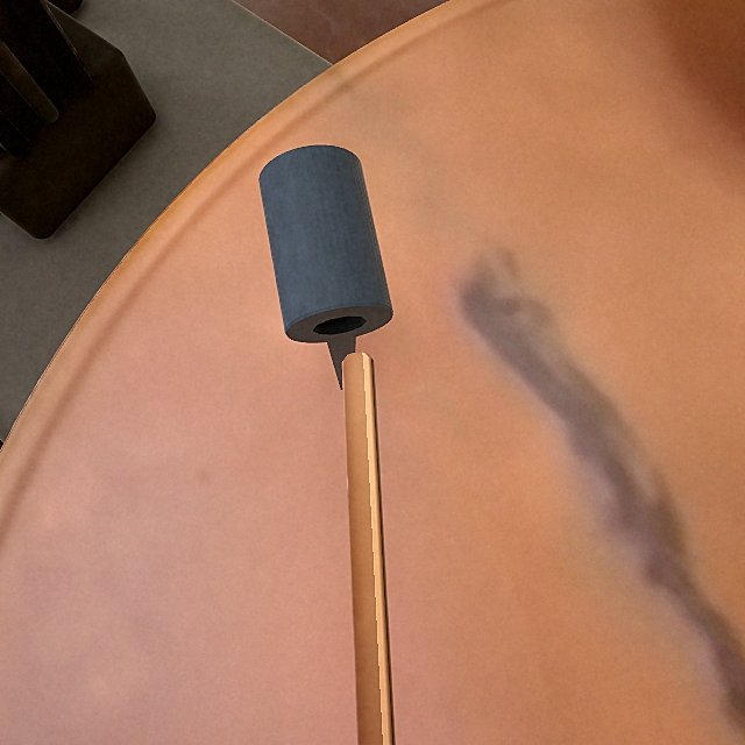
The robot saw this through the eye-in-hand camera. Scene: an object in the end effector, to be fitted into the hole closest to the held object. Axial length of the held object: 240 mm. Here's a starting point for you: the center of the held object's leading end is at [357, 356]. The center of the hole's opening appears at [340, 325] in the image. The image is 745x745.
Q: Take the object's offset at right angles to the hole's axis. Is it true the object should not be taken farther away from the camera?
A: No

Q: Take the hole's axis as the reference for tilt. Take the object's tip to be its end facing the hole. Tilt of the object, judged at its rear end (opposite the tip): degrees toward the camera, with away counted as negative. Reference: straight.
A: 7°

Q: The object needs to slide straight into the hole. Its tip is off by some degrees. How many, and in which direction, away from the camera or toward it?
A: 7 degrees, away from the camera.

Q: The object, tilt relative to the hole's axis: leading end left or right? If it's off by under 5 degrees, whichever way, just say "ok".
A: right

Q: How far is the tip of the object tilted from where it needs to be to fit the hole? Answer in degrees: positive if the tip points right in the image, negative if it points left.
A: +8°
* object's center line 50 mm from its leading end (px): [372, 667]
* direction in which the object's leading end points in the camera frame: [-0.05, -0.95, 0.32]
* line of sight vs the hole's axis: 73 degrees

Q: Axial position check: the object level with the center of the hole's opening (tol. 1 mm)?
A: no
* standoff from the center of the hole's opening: 8 mm
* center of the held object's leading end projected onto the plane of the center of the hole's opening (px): [349, 312]
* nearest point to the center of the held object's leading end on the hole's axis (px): [348, 367]
